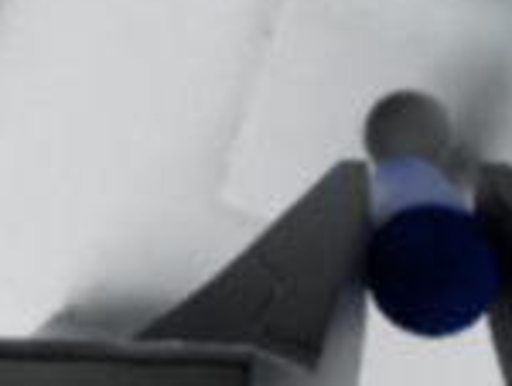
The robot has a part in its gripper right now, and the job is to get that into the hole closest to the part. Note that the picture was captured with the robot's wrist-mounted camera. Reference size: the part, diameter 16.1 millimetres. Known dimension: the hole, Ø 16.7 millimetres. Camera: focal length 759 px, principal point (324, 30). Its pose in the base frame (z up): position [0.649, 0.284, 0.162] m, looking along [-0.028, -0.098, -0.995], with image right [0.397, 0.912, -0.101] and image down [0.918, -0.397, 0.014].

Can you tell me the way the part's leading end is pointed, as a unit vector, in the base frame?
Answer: [0.03, -0.08, -1.00]
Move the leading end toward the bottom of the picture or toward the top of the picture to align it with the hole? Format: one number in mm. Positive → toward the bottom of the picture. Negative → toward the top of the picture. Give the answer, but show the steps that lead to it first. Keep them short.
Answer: Leading end at (406, 199), hole at (408, 135)
Gap along the axis ≈ 1.6 mm
Pushed straight in, it lands at (406, 197)
Its miss has a component of 62.5 px toward the bottom of the picture
Scale that way ≈ 5.35 px/mm
Offset = 62.5 / 5.35 = 11.7 mm
Final answer: -11.7
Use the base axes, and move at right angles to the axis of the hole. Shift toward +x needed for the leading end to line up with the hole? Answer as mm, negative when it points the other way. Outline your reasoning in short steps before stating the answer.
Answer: Move to the right ≈ 0.5 mm, along [0.40, 0.92, 0.00]
Move toward the bottom of the picture ≈ -11.7 mm, along [0.92, -0.40, 0.00]
x: 0.5 × 0.4 + -11.7 × 0.92 = -10.6 mm
Final answer: -10.6
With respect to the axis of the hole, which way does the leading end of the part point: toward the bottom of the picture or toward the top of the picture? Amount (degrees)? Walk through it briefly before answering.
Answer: Leading end at (406, 199)
30 mm back along its center line: (419, 236)
If it were straight, that would be at (407, 248)
The difference has a component of 12.6 px toward the top of the picture
At about 6.87 px/mm, that's 12.6 / 6.87 = 1.8 mm
Its back end leans asin(1.8 / 30) = 3° that way, so its leading end points toward the bottom of the picture
Final answer: Down, 3°
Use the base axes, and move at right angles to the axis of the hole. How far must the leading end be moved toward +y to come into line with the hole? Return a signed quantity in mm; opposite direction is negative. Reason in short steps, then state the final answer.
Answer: Move to the right ≈ 0.5 mm, along [0.40, 0.92, 0.00]
Move toward the bottom of the picture ≈ -11.7 mm, along [0.92, -0.40, 0.00]
y: 0.5 × 0.92 + -11.7 × -0.4 = 5.1 mm
Final answer: 5.1
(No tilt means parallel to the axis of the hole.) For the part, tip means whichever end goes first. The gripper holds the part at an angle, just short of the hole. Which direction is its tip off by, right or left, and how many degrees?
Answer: Left, 3 degrees
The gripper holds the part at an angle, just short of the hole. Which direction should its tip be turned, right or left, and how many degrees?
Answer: Right, 3 degrees
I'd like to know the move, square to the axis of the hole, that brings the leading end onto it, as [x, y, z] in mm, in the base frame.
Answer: [-10.5, 5.1, 0.0]
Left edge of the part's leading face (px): (362, 199)
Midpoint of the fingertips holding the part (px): (411, 196)
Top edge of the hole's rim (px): (408, 90)
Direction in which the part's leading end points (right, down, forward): [0.04, 0.05, 1.00]
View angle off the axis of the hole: 9°
